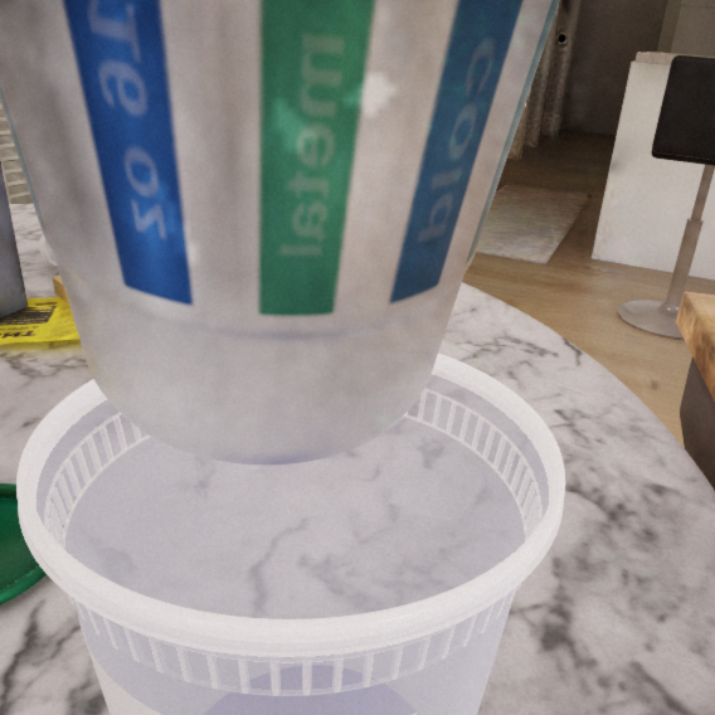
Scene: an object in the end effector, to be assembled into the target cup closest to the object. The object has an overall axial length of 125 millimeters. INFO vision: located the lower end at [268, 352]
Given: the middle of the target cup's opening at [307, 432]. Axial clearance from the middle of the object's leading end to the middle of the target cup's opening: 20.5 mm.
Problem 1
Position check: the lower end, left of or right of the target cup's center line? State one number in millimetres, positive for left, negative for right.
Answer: 8.0

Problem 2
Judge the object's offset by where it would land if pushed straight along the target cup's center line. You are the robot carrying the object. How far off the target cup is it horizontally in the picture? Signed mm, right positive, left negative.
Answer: -8.0 mm

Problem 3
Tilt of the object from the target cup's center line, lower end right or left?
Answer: left

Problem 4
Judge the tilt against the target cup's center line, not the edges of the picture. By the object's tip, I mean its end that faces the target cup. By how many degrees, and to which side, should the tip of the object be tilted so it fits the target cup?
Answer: 2° to the right

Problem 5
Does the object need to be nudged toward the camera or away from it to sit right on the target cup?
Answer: Away from it

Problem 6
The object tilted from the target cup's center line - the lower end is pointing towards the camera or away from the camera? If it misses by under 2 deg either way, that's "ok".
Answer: away
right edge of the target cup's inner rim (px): [543, 428]
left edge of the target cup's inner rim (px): [41, 437]
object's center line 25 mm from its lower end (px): [270, 245]
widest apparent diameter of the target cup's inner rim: 521 px
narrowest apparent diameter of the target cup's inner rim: 283 px
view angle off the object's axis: 51 deg
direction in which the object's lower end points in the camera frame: [-0.14, 0.74, 0.66]
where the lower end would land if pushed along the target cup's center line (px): [270, 436]
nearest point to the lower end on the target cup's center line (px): [307, 350]
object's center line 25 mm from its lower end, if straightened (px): [265, 232]
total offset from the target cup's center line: 8.0 mm
